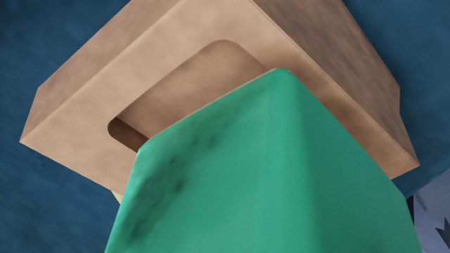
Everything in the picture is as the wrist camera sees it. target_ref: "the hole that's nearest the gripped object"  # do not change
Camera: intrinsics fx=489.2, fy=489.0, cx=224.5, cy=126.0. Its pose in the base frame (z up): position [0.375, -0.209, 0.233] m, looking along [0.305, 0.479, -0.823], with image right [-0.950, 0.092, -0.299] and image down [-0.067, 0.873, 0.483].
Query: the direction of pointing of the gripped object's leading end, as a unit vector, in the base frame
[0.20, -0.29, -0.94]
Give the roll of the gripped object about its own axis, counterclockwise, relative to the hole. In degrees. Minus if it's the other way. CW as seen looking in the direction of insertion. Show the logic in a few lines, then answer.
Across its leading end, its midline runs from (211, 194) to (350, 131)
Matched to the hole, that would run from (213, 196) to (348, 129)
So it's rolled about 3° clockwise
So: -3
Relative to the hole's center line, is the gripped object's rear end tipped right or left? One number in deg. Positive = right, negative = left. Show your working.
Leading end at (275, 165)
20 mm back along its center line: (275, 217)
If it were straight, that would be at (281, 217)
The difference has a component of 6.3 px left
At about 3.31 px/mm, that's 6.3 / 3.31 = 1.9 mm
Its rear end leans asin(1.9 / 20) = 5° that way, so its leading end points right
So: -5
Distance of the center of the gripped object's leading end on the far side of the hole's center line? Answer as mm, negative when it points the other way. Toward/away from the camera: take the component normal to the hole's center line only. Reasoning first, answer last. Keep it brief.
Leading end at (275, 165), hole at (233, 140)
Gap along the axis ≈ 19.2 mm
Pushed straight in, it lands at (269, 124)
Its miss has a component of 12.7 px toward the camera
Scale that way ≈ 1.87 px/mm
Offset = 12.7 / 1.87 = 6.8 mm
So: -6.8
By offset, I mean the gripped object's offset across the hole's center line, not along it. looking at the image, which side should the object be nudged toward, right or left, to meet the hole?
left
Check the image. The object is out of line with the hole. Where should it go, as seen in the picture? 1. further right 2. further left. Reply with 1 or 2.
2
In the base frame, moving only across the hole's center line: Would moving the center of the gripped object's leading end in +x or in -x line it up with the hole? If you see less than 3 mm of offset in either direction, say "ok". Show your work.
Move right ≈ -13.6 mm, along [-0.95, -0.02, -0.30]
Move away from the camera ≈ 6.8 mm, along [0.07, 0.95, -0.29]
x: -13.6 × -0.95 + 6.8 × 0.07 = 13.4 mm
So: +x
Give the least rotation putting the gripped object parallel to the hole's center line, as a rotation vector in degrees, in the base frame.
[-1, -5, 1]
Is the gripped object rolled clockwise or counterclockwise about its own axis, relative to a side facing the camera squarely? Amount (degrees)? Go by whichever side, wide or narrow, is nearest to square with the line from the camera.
counterclockwise, 35 deg
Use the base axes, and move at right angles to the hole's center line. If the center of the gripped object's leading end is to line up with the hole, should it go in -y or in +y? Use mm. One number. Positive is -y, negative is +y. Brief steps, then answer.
Move right ≈ -13.6 mm, along [-0.95, -0.02, -0.30]
Move away from the camera ≈ 6.8 mm, along [0.07, 0.95, -0.29]
y: -13.6 × -0.02 + 6.8 × 0.95 = 6.7 mm
So: -6.7
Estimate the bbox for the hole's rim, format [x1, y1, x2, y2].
[97, 29, 360, 215]
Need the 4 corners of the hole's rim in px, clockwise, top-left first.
(97, 129), (224, 29), (360, 150), (239, 215)
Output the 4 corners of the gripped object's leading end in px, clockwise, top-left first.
(138, 140), (283, 57), (402, 189), (269, 238)
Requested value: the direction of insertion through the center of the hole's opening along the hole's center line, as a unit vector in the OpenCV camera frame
[-0.03, -0.72, 0.69]
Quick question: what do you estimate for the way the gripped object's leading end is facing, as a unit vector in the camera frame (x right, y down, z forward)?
[0.06, -0.72, 0.69]
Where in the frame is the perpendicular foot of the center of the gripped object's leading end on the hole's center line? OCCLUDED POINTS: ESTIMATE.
(235, 181)
